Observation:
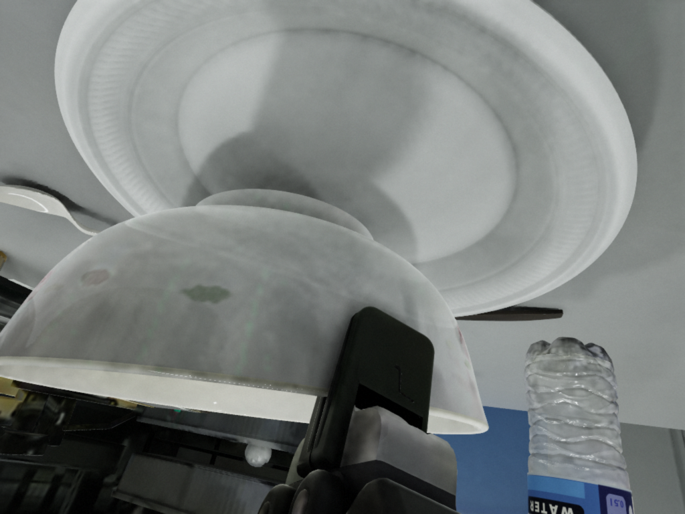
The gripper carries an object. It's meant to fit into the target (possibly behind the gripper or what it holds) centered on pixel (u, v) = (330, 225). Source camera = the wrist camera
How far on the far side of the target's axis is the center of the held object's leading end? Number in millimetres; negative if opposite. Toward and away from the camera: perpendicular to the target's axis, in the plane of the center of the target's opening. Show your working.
Leading end at (284, 241), target at (330, 225)
Gap along the axis ≈ 5.5 mm
Pushed straight in, it lands at (287, 231)
Its miss has a component of 17.7 px away from the camera
Scale that way ≈ 1.08 px/mm
Offset = 17.7 / 1.08 = 16.4 mm
=> 16.4

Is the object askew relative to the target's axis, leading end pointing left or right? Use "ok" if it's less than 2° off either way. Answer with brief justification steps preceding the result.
Leading end at (284, 241)
50 mm back along its center line: (264, 345)
If it were straight, that would be at (254, 342)
The difference has a component of 11.0 px right
At about 2.38 px/mm, that's 11.0 / 2.38 = 4.6 mm
Its back end leans asin(4.6 / 50) = 5° that way, so its leading end points left
=> left

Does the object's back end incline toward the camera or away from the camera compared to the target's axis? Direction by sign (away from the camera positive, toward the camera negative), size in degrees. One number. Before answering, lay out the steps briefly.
If it were straight, the object would be seen about 62° from end-on
It's seen about 64° from end-on
Its back end leans 64 - 62 = 2° away from the camera, so its leading end points toward the camera
=> 2
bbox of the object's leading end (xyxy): [190, 188, 374, 276]
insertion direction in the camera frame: [0.19, -0.87, 0.46]
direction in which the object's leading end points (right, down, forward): [0.10, -0.90, 0.42]
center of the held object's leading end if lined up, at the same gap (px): (328, 235)
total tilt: 6°
